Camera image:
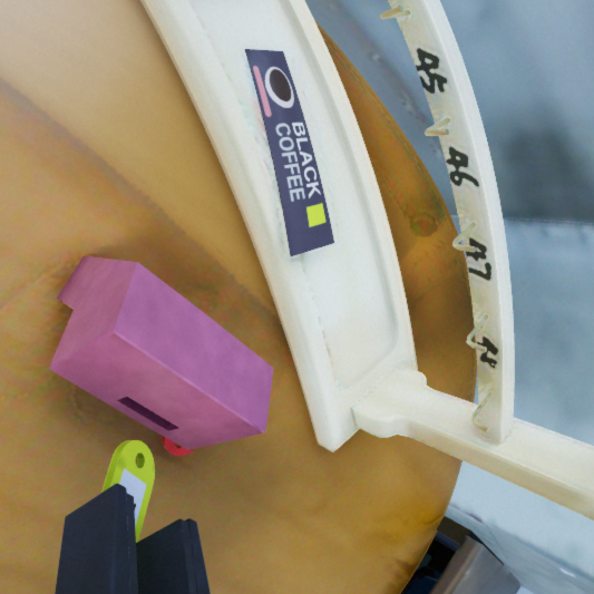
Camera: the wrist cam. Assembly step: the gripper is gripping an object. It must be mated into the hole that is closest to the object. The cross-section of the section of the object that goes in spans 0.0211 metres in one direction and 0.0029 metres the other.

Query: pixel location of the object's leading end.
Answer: (141,443)
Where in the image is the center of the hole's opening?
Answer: (148,414)
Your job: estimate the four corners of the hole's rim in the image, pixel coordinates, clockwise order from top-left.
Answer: (116,400), (127,396), (179,428), (168,430)
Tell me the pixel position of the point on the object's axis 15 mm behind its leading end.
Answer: (130,484)
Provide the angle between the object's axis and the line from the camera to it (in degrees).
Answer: 68 deg
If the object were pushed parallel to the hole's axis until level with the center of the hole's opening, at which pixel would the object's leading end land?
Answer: (148,418)
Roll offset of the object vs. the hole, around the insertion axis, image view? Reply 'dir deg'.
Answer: cw 17
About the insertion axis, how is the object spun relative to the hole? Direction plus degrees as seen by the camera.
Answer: CW 17°
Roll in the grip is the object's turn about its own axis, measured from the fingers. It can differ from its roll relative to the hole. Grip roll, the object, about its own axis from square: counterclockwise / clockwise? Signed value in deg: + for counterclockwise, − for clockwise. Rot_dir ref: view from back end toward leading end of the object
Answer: -15
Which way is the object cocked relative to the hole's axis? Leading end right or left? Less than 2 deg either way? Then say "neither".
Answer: neither
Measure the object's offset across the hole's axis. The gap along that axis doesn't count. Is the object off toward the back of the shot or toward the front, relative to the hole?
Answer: Toward the back
